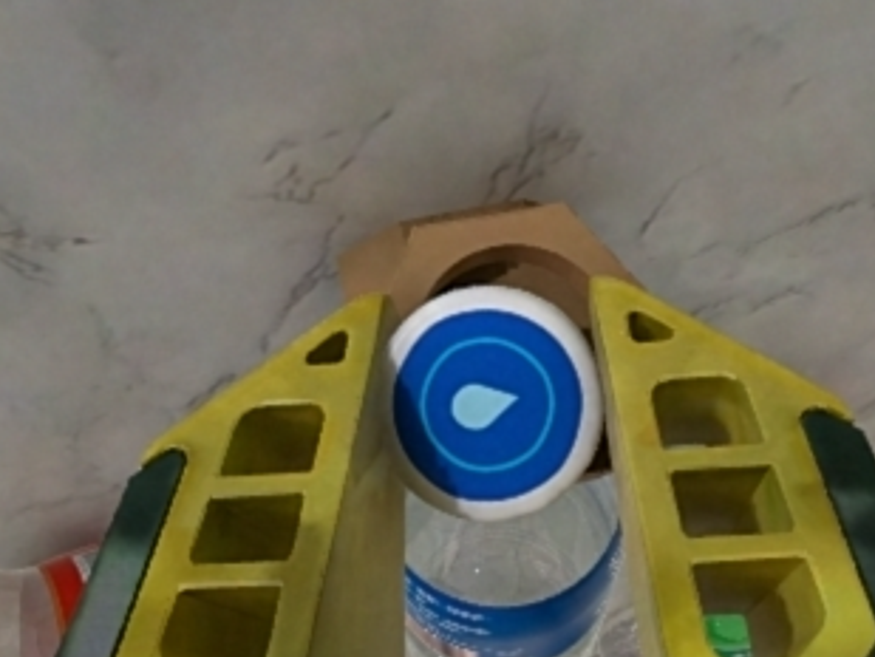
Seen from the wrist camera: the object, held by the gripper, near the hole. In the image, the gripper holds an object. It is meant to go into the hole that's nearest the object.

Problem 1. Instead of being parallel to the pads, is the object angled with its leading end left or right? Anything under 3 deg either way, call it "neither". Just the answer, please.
neither
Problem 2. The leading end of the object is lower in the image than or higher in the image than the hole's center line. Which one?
lower
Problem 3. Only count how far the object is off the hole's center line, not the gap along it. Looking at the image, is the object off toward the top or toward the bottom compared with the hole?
It's off toward the bottom of the image.
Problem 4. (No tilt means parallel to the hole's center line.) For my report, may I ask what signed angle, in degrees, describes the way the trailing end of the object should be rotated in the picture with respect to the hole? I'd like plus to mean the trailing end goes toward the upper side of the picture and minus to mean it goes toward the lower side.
+15°
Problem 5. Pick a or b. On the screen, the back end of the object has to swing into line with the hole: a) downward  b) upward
b
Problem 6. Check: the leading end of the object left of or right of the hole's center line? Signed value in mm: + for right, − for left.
-5.1
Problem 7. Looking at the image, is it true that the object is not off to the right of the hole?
Yes
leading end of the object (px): [492, 393]
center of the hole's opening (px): [517, 340]
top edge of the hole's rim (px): [516, 244]
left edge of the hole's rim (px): [415, 338]
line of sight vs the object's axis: 6 deg
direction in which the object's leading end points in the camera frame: [0.07, 0.07, 0.99]
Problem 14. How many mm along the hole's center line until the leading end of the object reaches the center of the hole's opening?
Unclear from nearly end-on: probably 7 to 22 mm. A side view would help.
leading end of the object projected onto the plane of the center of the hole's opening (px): [486, 405]
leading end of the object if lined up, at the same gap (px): [526, 325]
